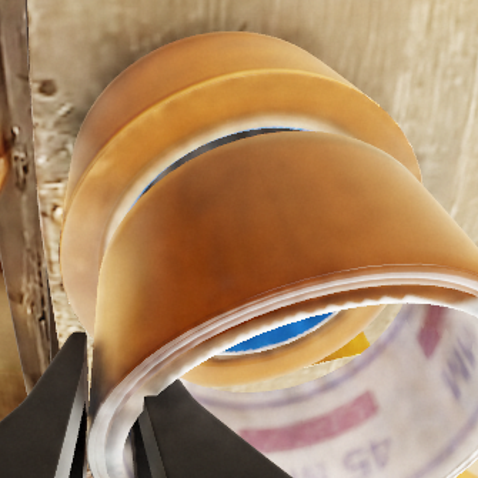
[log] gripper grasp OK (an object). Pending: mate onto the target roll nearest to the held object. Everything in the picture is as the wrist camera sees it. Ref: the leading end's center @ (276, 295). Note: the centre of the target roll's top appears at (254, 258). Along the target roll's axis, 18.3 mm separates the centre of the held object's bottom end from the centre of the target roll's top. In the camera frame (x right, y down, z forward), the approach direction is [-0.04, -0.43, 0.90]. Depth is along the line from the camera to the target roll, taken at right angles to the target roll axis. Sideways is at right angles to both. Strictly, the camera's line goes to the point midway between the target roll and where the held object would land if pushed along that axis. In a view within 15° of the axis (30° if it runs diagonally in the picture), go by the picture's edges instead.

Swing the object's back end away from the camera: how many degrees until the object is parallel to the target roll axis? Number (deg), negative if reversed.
0
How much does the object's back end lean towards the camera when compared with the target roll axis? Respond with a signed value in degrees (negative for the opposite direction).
0
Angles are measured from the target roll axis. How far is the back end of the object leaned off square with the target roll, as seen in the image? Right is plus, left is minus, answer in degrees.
-5°
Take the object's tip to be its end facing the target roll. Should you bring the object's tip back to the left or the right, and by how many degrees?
The left, 5°
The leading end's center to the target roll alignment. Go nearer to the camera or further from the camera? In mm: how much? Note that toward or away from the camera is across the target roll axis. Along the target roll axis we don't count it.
further, 1.1 mm
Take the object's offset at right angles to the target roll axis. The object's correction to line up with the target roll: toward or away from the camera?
Away
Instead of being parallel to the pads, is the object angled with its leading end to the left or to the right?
right
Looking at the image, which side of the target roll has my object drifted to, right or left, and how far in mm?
Right, 1.3 mm
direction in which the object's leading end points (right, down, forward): [0.04, -0.47, 0.88]
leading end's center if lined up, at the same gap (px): (272, 300)
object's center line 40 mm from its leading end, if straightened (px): (327, 420)
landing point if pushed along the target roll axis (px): (258, 253)
